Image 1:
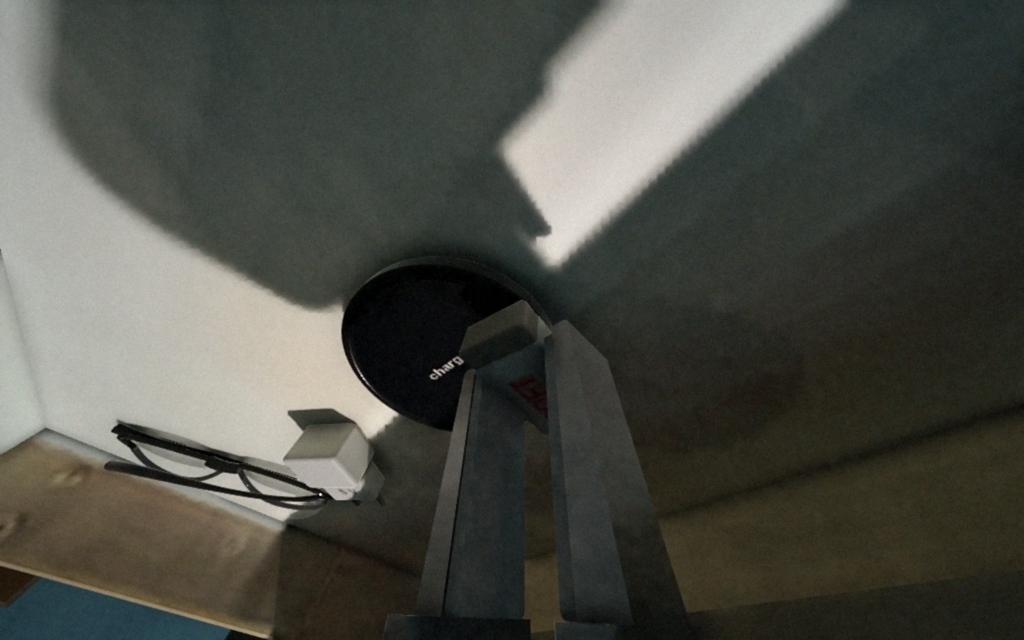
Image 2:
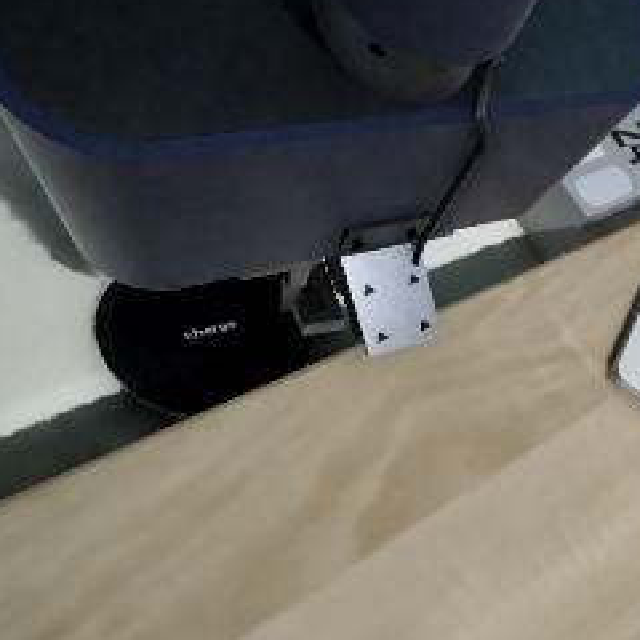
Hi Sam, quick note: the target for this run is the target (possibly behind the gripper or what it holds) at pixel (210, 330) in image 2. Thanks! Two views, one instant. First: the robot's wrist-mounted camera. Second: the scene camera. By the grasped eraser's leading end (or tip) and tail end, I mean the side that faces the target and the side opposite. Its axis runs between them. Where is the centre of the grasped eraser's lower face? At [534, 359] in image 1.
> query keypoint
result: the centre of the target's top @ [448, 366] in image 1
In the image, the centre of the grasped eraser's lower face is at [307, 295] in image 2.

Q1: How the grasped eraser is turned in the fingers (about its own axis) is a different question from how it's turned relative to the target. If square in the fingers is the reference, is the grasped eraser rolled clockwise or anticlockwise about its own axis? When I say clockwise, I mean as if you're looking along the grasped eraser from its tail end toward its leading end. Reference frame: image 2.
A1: clockwise

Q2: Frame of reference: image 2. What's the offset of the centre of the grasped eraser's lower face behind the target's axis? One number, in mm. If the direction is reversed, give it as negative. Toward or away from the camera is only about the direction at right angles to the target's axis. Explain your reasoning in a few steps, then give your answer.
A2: Image 2: leading end at [307, 295], target at [210, 330]
Image 1: leading end at [534, 359], target at [448, 366]
Let g be the gap along the axis, d the offset away from image 2's camera, and s the offset to the right in image 2
s ≈ 39.7 mm
In image 2 it looks 18.1 mm out along the axis: 0.47 g + 0.87 d - 0.1 s = 18.1
In image 1 it looks -10.8 mm out along the axis: 0.72 g - 0.55 d - 0.43 s = -10.8
Solving: g = 19.9 mm, d = 14.6 mm
Final answer: 14.6

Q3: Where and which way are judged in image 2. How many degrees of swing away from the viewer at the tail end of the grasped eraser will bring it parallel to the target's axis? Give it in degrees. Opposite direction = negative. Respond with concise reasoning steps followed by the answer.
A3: Leading end at [307, 295]
10 mm back along its center line: [309, 285]
If it were straight, that would be at [309, 284]
The difference has a component of 1.0 px toward the viewer
At about 1.85 px/mm, that's 1.0 / 1.85 = 0.5 mm
Its tail end leans asin(0.5 / 10) = 3° that way, so its leading end points away from the viewer
Final answer: 3
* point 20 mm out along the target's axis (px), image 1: [432, 405]
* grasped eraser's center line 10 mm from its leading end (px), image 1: [533, 385]
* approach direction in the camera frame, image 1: [0.11, -0.55, 0.83]
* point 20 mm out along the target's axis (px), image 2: [209, 308]
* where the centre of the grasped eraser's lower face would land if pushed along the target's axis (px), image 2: [303, 316]
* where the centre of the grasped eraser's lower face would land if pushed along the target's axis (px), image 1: [537, 321]

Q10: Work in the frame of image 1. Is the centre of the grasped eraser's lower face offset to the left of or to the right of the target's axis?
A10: right

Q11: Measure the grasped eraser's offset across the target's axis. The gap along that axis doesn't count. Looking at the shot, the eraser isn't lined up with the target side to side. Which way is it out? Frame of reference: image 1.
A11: Right
